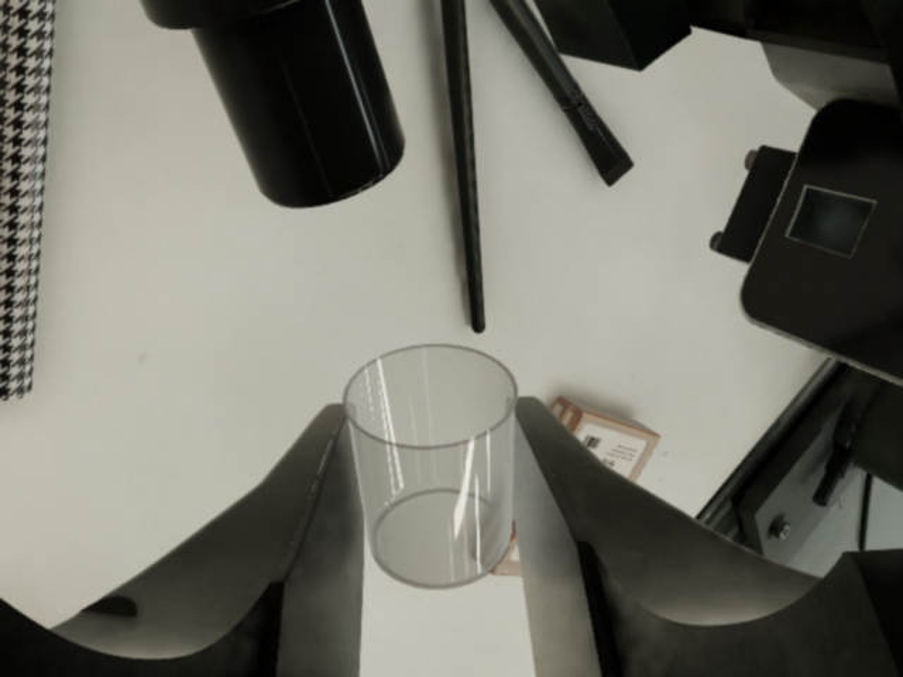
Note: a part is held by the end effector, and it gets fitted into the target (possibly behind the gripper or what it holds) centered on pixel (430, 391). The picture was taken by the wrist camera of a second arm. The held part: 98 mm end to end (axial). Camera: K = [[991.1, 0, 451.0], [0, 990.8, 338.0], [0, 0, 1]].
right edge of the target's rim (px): (513, 383)
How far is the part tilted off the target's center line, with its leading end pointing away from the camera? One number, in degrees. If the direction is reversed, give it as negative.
2.6
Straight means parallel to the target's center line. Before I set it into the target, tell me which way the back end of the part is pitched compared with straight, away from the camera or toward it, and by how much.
Toward the camera by 2.6°
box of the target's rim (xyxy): [347, 345, 513, 444]
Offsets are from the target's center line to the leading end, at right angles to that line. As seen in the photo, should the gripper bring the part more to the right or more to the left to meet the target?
It should bring it more to the right.
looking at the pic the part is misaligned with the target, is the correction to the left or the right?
to the right
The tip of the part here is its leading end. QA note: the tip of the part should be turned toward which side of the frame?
Left
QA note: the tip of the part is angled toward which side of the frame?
Right
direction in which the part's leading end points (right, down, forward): [0.26, 0.77, 0.59]
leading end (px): (335, 171)
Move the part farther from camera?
Yes
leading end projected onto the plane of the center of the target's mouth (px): (365, 425)
